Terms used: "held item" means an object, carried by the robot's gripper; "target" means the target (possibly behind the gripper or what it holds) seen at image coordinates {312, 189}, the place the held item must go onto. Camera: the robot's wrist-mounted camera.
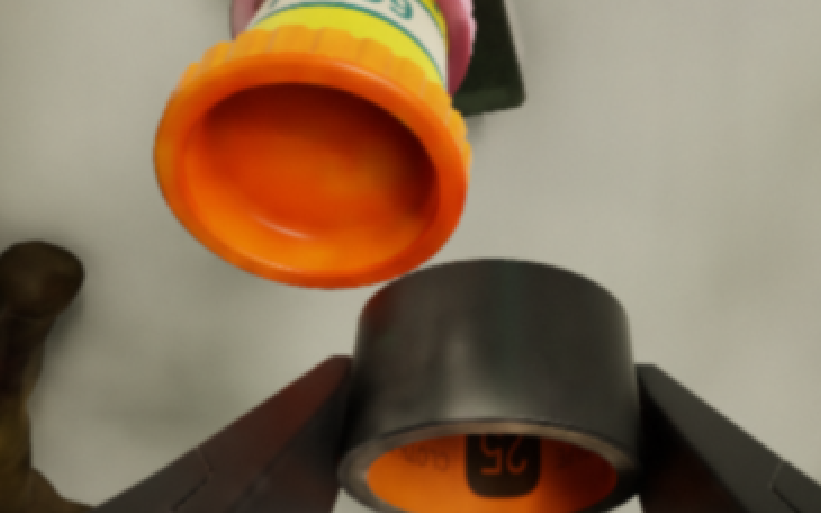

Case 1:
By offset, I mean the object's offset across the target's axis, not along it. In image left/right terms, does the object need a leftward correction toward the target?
Yes
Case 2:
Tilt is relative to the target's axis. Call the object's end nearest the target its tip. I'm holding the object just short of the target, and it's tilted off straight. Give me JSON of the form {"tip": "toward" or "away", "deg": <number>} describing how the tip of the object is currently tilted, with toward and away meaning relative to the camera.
{"tip": "toward", "deg": 9}
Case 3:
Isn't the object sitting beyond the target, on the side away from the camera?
Yes
